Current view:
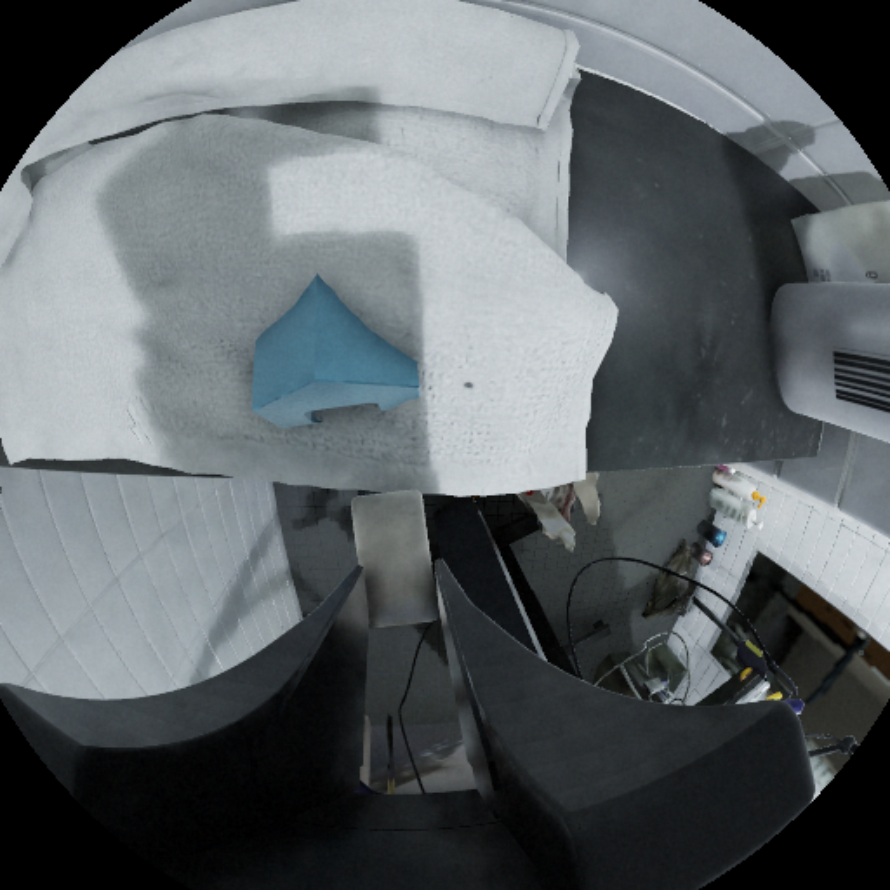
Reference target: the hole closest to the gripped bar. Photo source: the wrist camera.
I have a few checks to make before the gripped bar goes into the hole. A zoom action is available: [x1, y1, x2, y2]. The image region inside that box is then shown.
[140, 320, 480, 660]
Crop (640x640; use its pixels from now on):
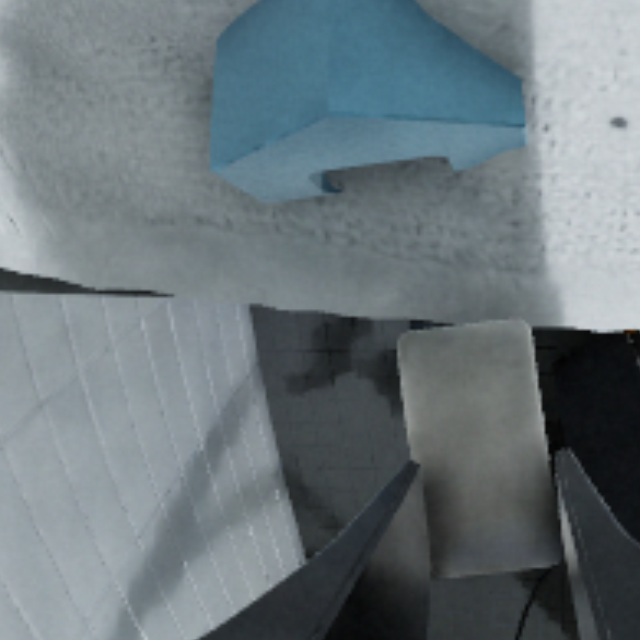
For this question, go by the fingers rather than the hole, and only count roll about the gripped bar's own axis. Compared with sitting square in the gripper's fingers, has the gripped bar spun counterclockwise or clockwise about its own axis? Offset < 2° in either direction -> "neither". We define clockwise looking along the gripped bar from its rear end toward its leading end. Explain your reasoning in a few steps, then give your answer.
Across its leading end, its midline runs from (401, 334) to (526, 318)
Square in the fingers, that would run from (401, 334) to (526, 318)
So it's rolled about 0°
So: neither
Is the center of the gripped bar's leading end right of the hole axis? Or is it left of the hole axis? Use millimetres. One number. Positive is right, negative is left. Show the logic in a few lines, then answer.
Leading end at (463, 326), hole at (381, 175)
Gap along the axis ≈ 30.4 mm
Pushed straight in, it lands at (448, 175)
Its miss has a component of 66.5 px right
Scale that way ≈ 5.03 px/mm
Offset = 66.5 / 5.03 = 13.2 mm
So: +13.2
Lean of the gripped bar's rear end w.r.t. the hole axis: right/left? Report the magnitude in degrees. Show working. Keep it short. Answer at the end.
Leading end at (463, 326)
30 mm back along its center line: (484, 479)
If it were straight, that would be at (483, 478)
The difference has a component of 1.1 px right
At about 5.21 px/mm, that's 1.1 / 5.21 = 0.2 mm
Its rear end leans asin(0.2 / 30) = 0° that way
So: 0°
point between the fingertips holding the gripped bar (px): (486, 467)
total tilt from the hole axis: 3°
